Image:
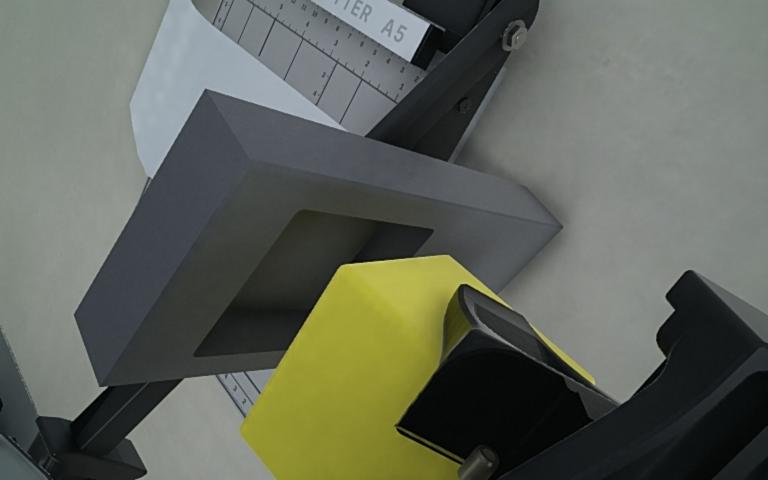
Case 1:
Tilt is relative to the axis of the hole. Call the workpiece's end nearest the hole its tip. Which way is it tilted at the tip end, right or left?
left

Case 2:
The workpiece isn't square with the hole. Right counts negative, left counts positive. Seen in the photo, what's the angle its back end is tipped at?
-12°

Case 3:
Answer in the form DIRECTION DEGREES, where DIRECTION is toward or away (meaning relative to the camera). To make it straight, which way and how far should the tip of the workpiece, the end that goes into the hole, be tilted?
away 3

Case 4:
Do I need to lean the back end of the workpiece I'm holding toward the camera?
Yes.
